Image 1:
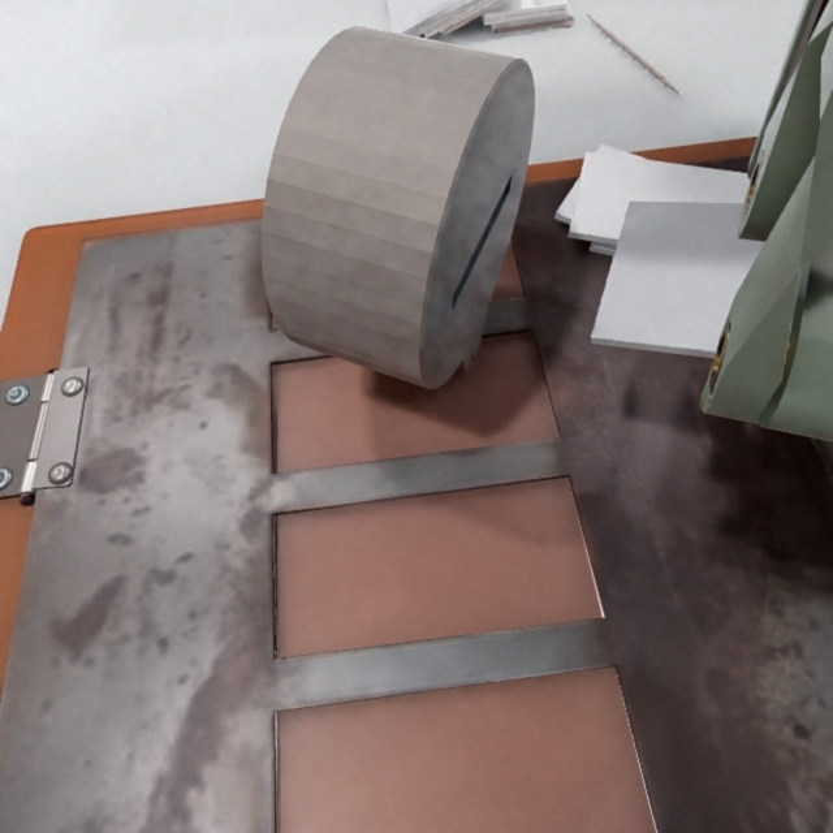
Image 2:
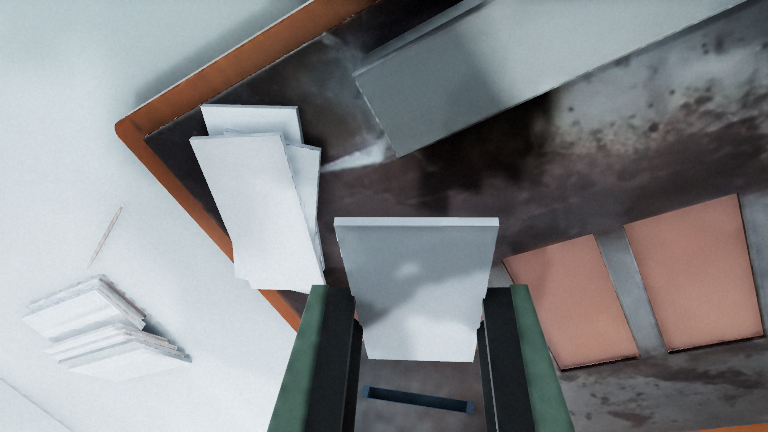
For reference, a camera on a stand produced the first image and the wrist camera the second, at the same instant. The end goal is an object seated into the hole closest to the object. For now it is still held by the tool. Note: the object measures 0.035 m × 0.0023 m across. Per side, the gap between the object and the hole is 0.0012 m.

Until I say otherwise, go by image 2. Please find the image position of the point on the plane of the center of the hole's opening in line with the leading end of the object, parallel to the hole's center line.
x=416, y=403

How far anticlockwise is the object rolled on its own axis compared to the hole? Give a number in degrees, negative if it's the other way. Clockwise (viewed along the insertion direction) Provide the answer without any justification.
6

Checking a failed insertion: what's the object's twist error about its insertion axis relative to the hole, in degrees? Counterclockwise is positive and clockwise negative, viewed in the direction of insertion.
6°

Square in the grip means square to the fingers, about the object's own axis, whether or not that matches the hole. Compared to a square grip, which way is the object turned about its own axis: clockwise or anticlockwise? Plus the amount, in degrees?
clockwise, 1°

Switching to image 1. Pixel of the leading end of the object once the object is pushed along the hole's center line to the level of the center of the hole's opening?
x=483, y=234

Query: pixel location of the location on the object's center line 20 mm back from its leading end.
x=716, y=276

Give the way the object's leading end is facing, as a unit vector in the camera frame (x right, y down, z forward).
[-0.89, -0.17, 0.43]

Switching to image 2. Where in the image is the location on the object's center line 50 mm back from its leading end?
x=417, y=281

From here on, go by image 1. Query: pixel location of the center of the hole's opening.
x=483, y=239

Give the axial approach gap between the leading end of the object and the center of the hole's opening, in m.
0.028 m

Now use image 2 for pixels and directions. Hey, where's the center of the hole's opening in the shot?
x=417, y=399

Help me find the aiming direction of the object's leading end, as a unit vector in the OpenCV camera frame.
[0.07, 0.62, 0.78]

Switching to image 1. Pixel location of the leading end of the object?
x=611, y=269

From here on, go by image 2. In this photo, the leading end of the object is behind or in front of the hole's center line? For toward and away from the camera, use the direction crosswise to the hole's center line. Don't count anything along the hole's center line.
in front

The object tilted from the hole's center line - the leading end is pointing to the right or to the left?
right

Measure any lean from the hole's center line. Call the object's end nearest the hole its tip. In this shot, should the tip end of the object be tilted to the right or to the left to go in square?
It should be tilted to the left.

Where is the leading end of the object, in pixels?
x=420, y=357

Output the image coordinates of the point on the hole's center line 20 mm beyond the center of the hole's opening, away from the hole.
x=419, y=367

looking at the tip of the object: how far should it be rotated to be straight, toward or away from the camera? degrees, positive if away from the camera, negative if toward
-15°

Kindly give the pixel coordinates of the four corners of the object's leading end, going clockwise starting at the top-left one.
x=369, y=352, x=472, y=355, x=472, y=362, x=368, y=359

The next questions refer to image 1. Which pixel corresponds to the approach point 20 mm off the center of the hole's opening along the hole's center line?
x=572, y=264
